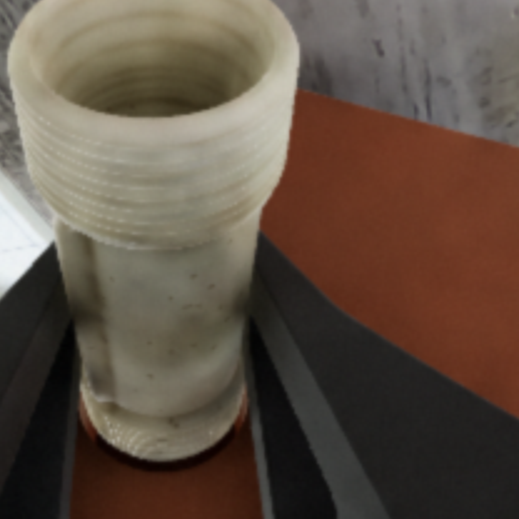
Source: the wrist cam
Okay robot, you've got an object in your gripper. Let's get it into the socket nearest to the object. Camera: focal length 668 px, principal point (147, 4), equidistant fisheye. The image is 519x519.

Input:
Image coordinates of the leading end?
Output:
(163, 392)
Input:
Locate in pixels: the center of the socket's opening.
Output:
(162, 393)
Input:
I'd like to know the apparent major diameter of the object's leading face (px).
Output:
155
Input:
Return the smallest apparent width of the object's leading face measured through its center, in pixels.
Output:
133
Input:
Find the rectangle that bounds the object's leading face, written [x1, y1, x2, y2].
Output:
[85, 328, 241, 462]
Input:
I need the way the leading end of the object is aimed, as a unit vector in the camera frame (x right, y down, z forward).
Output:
[0.03, 0.84, 0.54]
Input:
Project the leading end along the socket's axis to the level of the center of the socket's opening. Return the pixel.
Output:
(163, 394)
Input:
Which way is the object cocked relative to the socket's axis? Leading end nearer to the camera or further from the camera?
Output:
Nearer
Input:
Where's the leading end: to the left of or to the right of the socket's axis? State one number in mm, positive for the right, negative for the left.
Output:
0.1
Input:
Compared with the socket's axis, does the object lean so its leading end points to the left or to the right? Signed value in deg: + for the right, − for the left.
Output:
-1
